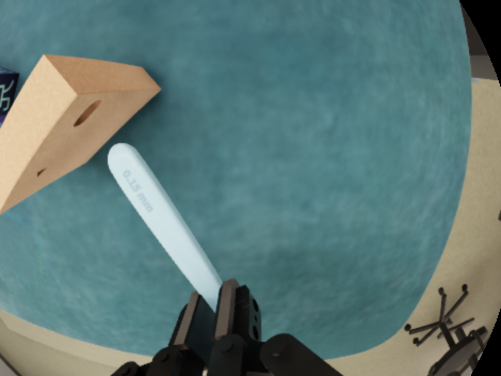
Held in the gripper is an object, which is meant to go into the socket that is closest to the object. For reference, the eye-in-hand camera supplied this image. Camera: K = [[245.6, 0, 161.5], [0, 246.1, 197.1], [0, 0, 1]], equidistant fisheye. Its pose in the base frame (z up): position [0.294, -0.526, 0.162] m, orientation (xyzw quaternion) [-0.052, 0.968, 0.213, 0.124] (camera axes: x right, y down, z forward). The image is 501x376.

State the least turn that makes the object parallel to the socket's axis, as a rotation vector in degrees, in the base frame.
[-2, -2, 6]

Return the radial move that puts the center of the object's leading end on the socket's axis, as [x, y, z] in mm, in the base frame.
[-2.3, -2.2, 6.4]

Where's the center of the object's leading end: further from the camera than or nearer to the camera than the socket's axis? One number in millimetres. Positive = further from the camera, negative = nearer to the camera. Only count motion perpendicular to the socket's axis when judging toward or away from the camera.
7.1

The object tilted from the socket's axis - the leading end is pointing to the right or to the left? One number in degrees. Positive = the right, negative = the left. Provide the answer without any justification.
7

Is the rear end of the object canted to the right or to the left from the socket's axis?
Left

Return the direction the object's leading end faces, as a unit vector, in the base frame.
[0.61, -0.79, -0.06]
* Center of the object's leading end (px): [114, 145]
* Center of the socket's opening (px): [87, 113]
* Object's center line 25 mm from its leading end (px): [145, 194]
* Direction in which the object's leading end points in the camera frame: [-0.54, -0.83, -0.15]
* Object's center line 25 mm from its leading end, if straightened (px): [151, 190]
